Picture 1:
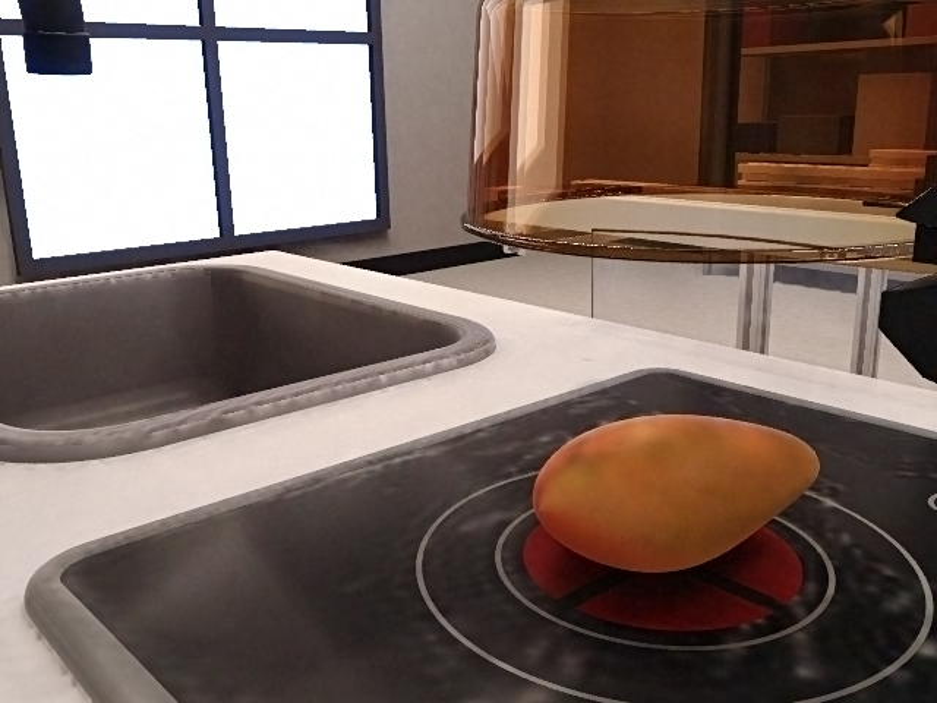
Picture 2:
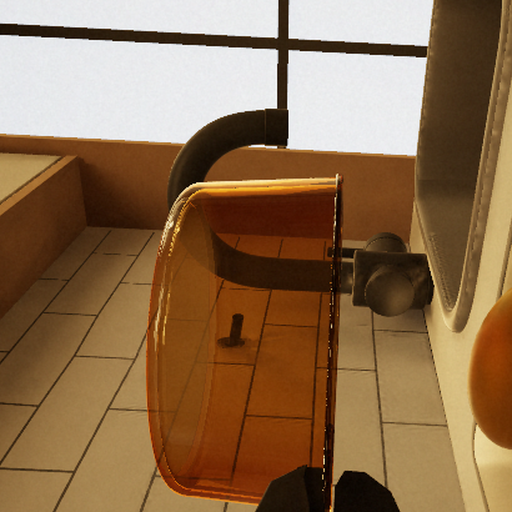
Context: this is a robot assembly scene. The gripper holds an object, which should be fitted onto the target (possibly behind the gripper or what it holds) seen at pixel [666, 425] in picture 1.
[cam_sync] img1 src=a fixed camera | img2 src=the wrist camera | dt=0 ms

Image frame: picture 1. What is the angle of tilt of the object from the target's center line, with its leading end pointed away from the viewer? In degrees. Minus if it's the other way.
1

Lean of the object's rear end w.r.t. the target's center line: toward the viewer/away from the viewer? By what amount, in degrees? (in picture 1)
toward, 1 degree

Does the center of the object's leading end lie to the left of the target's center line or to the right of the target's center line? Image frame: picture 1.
right

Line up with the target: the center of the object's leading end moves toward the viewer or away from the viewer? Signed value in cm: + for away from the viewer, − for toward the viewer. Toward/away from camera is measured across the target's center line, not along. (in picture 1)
-0.54

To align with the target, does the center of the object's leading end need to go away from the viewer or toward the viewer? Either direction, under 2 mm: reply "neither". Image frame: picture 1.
toward

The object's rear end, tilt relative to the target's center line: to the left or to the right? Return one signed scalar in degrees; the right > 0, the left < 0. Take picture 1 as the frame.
0
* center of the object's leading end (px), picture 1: (707, 219)
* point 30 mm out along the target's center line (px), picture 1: (672, 258)
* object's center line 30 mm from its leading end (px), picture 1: (716, 35)
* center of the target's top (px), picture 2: (471, 372)
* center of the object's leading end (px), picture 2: (335, 343)
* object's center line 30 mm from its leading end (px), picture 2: (217, 338)
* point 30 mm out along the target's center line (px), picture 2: (356, 366)
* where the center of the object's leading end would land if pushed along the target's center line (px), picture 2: (476, 351)
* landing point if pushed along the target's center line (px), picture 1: (698, 417)
